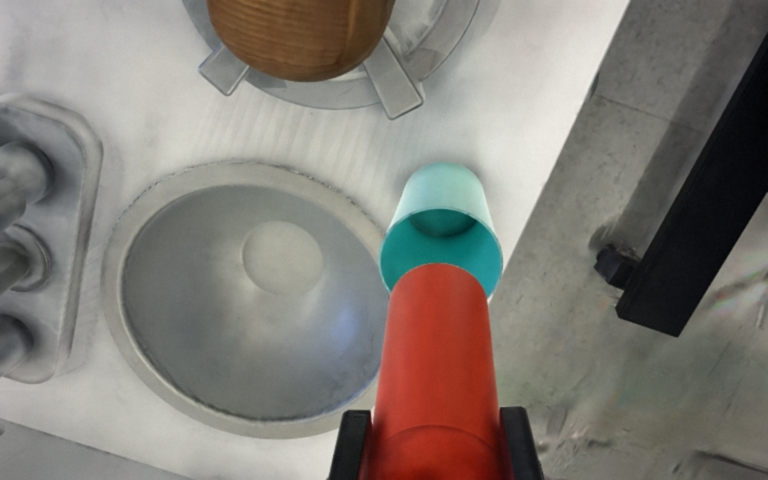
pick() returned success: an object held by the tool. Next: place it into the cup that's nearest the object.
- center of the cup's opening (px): [440, 264]
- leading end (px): [438, 303]
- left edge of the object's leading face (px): [389, 301]
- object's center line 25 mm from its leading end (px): [437, 344]
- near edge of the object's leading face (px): [440, 261]
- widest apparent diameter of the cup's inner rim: 120 px
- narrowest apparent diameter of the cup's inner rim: 106 px
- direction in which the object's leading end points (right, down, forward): [0.07, -0.45, 0.89]
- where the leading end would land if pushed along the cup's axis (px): [440, 261]
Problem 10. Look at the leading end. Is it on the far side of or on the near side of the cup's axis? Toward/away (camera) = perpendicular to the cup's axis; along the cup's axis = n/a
near side
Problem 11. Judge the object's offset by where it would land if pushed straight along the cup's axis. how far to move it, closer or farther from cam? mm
farther, 1.1 mm
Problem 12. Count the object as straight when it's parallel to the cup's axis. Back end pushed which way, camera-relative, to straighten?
Toward the camera.
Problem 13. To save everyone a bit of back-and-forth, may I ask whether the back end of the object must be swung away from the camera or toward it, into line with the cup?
Toward
